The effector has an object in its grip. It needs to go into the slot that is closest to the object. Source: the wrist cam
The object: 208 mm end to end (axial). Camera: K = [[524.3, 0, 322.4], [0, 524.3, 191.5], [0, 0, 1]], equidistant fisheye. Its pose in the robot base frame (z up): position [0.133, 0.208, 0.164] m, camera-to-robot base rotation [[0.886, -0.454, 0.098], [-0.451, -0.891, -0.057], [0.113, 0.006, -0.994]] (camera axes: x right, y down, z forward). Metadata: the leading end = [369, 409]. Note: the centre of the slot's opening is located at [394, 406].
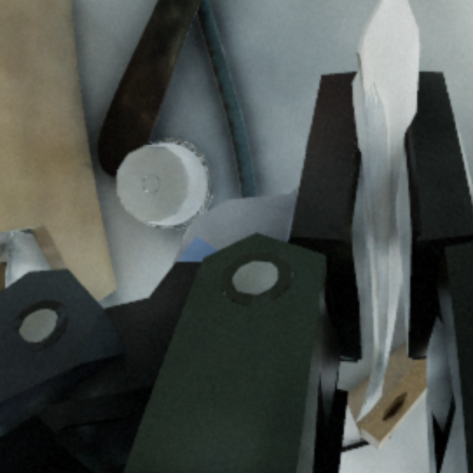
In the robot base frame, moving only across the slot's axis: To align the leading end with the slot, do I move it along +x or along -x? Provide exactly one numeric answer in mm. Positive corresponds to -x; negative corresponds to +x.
-11.1

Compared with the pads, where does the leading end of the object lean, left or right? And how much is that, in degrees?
Left, 2°

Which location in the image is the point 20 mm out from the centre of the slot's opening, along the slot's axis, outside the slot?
[397, 396]

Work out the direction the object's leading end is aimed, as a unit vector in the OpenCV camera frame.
[0.08, 0.54, 0.84]

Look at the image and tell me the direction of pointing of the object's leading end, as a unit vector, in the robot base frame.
[-0.09, -0.56, -0.82]

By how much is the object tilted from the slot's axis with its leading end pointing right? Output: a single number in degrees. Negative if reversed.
1

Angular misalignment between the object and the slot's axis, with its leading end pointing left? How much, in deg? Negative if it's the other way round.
-1

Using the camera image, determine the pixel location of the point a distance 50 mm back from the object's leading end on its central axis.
[369, 388]

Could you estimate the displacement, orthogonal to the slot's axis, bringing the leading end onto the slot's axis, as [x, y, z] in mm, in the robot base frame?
[11.1, -3.9, 1.1]

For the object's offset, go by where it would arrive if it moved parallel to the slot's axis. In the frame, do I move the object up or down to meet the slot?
up

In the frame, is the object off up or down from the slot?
down

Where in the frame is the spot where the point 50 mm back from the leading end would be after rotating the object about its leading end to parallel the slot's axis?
[371, 379]

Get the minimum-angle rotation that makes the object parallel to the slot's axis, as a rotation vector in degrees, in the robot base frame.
[-3, 2, -1]

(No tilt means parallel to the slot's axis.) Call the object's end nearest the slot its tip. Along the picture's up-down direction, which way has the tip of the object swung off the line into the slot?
Upward

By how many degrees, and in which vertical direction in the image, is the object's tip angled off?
4° up

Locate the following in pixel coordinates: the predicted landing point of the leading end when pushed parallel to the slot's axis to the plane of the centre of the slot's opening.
[369, 410]

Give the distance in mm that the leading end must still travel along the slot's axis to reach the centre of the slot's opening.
Can't tell exactly from nearly end-on: roughly 0 to 11 mm. A side view would settle it.
